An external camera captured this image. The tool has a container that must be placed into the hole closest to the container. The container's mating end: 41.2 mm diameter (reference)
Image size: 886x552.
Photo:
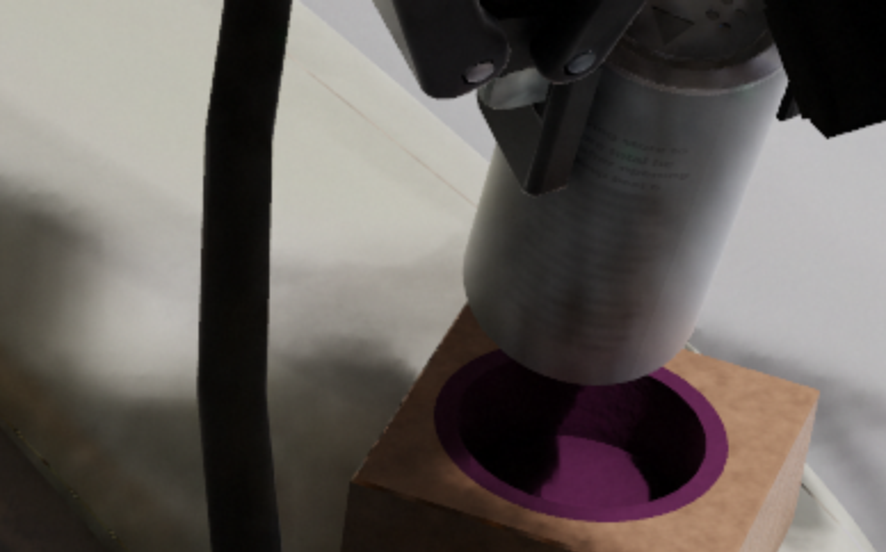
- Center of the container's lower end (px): (582, 282)
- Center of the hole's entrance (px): (581, 429)
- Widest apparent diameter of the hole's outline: 252 px
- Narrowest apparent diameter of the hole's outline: 149 px
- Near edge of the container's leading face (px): (561, 381)
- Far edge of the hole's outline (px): (593, 357)
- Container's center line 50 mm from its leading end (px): (638, 114)
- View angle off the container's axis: 34.4°
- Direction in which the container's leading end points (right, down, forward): [-0.20, 0.50, 0.84]
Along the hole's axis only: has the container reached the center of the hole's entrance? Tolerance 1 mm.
No
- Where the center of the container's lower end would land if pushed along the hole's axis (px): (561, 409)
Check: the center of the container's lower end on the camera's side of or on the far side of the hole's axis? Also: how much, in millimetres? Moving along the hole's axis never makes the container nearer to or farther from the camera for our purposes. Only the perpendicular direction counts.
Far side, 4.8 mm
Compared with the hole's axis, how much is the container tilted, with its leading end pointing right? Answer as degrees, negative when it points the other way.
-5.1
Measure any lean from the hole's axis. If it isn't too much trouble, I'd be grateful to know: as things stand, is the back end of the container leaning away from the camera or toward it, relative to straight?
Toward
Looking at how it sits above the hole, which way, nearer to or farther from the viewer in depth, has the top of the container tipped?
Toward the viewer
